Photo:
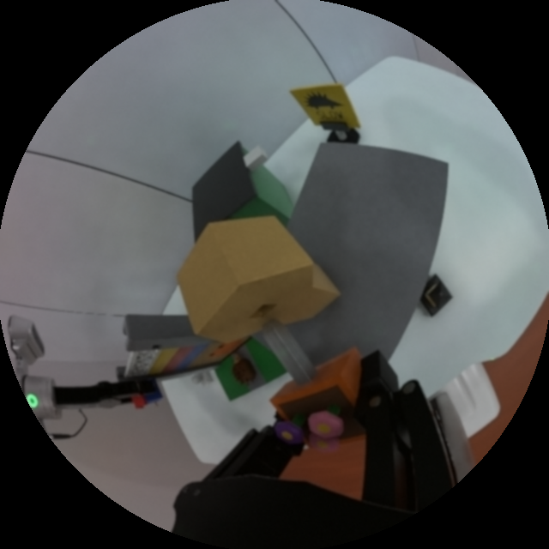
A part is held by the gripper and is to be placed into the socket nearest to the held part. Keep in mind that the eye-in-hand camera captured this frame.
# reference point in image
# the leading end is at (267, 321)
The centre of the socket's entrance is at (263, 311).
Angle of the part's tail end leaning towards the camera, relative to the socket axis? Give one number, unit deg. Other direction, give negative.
-11.2
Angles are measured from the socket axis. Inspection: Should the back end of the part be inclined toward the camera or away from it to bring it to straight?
The back end should be inclined 11.2° toward the camera.
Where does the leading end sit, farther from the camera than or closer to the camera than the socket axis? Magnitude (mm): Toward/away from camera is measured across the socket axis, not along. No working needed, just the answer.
Farther, 9 mm
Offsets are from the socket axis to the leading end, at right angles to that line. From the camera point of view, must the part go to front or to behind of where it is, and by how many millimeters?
To front, 9 mm
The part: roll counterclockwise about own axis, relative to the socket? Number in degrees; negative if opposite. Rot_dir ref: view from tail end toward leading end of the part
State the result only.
6.2
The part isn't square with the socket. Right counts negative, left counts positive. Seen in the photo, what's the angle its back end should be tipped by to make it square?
3.4°
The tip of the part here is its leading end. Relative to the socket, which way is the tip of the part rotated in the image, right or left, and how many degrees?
Left, 3.4 degrees
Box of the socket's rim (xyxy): [247, 304, 277, 318]
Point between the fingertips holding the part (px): (338, 389)
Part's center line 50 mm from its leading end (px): (336, 416)
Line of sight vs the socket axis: 70.4 deg
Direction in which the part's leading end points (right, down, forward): [-0.56, -0.78, 0.27]
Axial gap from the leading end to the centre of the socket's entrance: 2 mm
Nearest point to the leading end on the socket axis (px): (265, 315)
